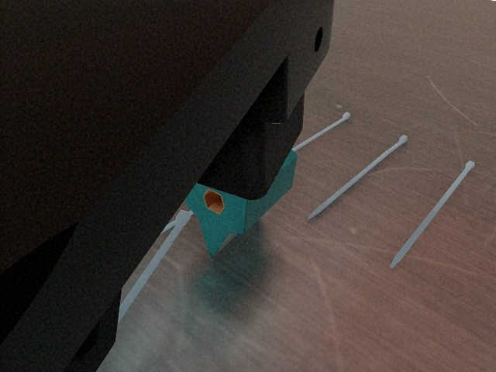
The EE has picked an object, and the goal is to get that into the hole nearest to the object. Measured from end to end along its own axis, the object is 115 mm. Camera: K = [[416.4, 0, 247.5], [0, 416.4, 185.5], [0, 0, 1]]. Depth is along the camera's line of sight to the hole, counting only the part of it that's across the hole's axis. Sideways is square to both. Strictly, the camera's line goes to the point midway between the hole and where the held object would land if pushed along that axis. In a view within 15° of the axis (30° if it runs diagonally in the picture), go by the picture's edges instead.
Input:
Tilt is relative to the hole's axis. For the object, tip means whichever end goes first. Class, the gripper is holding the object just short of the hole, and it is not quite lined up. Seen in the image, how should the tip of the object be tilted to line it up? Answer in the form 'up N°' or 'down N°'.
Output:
down 15.9°
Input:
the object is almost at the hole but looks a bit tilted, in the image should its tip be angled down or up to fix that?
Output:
its tip should be angled down.
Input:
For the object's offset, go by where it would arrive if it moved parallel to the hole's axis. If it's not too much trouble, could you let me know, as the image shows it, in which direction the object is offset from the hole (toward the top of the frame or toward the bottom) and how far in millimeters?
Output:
Toward the top of the frame, 3.1 mm
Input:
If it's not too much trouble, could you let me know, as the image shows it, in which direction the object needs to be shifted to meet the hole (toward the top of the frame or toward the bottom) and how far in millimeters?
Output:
Toward the bottom of the frame, 3.1 mm
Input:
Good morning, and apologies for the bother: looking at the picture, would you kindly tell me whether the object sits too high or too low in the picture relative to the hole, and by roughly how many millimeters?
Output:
Too high, by 3.1 mm
